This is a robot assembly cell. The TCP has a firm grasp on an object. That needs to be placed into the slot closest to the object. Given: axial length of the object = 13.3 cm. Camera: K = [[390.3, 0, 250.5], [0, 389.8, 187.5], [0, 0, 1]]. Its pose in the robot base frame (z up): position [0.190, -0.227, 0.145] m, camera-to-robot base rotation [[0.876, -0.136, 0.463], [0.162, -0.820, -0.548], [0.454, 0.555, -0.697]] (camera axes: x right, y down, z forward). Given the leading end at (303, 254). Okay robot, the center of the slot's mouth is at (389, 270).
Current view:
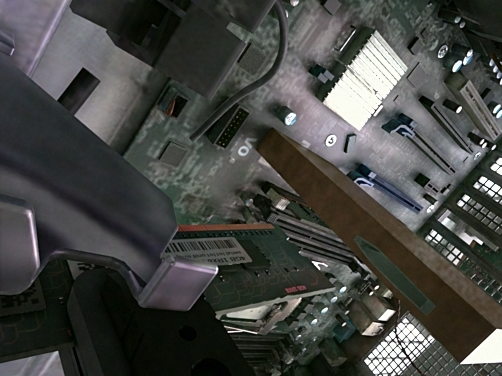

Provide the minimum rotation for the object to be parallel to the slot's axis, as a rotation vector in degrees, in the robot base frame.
[-3, -5, -13]
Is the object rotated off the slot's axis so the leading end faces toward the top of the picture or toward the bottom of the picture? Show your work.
Leading end at (303, 254)
50 mm back along its center line: (167, 269)
If it were straight, that would be at (179, 218)
The difference has a component of 52.9 px toward the bottom of the picture
At about 4.25 px/mm, that's 52.9 / 4.25 = 12.4 mm
Its back end leans asin(12.4 / 50) = 14° that way, so its leading end points toward the top of the picture
Answer: Up
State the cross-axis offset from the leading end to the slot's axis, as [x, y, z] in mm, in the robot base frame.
[4.4, 7.6, 9.1]
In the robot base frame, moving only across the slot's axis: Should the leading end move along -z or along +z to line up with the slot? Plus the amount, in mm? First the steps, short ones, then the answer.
Move toward the bottom of the picture ≈ -3.5 mm, along [-0.44, -0.77, 0.47]
Move to the far side ≈ -12.1 mm, along [-0.23, -0.41, -0.88]
z: -3.5 × 0.47 + -12.1 × -0.88 = 9.0 mm
Answer: +z, 9.0 mm
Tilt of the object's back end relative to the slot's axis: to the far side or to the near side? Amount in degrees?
Far side, 1 deg
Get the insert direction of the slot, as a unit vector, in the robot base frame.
[0.87, -0.50, 0.00]
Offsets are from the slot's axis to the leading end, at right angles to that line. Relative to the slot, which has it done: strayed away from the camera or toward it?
away
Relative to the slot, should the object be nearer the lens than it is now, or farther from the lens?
Nearer
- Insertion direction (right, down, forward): [0.68, 0.29, 0.67]
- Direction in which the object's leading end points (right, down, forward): [0.74, 0.05, 0.67]
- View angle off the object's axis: 40 deg
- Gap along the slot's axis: 36.3 mm
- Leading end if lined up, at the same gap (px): (337, 253)
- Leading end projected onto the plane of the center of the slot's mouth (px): (358, 270)
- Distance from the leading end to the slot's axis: 12.7 mm
